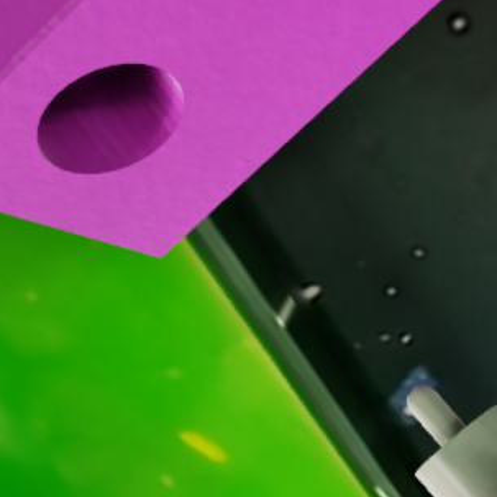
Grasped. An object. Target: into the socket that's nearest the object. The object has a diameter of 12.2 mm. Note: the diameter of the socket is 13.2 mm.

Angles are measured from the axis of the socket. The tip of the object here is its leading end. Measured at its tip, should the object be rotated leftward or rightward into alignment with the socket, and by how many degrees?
Rightward, 5°
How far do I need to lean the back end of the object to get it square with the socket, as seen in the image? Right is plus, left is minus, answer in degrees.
-5°
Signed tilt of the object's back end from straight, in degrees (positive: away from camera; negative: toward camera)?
+8°
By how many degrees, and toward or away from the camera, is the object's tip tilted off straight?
8 degrees, toward the camera.
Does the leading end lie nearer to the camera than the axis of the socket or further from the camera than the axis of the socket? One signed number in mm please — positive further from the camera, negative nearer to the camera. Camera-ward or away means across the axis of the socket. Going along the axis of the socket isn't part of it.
4.2
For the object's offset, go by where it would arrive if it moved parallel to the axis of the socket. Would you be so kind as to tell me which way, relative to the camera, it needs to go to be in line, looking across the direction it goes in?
Toward the camera
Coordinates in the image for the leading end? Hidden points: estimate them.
[412, 389]
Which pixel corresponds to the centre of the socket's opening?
[114, 121]
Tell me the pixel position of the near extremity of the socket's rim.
[78, 78]
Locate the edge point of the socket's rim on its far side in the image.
[144, 158]
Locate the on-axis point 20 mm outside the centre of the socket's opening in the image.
[239, 294]
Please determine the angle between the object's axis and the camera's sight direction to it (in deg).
82°
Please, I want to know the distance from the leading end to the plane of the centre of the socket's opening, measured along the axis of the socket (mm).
34.6 mm
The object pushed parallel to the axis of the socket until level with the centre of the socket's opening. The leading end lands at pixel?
[201, 105]
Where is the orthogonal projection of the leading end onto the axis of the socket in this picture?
[335, 426]
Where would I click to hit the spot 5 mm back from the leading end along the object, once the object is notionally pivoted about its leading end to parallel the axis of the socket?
[444, 432]
